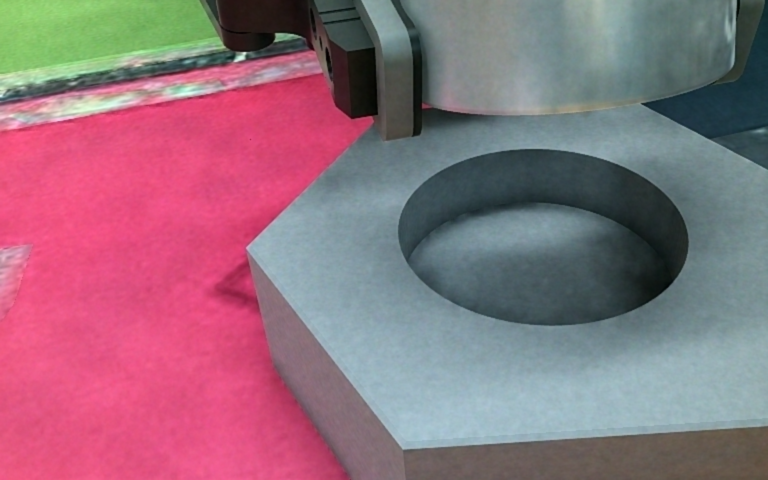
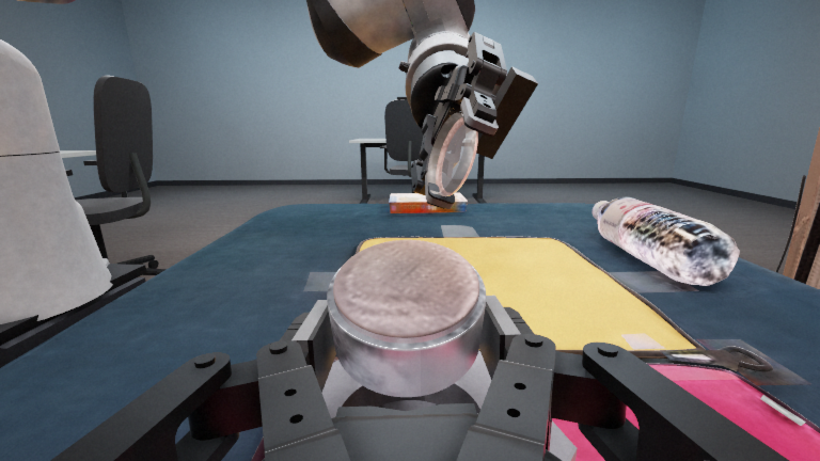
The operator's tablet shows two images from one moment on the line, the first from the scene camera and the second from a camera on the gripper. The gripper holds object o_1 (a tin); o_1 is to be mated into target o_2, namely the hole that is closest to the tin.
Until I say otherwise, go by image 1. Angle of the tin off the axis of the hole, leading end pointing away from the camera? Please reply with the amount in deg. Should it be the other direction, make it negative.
-15

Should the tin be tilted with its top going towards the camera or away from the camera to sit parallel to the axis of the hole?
towards

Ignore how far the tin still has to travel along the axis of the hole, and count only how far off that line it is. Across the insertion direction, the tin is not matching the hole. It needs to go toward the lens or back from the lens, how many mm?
Back from the lens, 4.2 mm.

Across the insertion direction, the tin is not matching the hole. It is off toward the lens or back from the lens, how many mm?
Toward the lens, 4.2 mm.

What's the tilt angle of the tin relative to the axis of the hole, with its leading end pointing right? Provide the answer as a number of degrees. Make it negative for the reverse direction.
7

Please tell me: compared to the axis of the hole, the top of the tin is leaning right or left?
left

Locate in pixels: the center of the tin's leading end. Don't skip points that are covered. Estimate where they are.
(564, 75)

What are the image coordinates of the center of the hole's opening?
(539, 225)

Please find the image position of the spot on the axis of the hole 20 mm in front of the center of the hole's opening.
(544, 148)

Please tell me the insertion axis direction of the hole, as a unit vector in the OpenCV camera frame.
[0.07, 0.78, 0.62]

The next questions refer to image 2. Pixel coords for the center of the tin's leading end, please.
(407, 332)

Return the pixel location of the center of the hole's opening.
(409, 420)

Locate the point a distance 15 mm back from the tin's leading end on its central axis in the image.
(406, 305)

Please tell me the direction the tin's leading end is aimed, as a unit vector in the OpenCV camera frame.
[0.01, 0.84, 0.54]

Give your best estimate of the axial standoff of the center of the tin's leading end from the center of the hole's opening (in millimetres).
39.1

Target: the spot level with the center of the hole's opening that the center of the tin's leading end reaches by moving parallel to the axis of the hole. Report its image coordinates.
(408, 411)

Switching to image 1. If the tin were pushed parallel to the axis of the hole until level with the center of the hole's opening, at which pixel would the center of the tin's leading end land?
(551, 237)
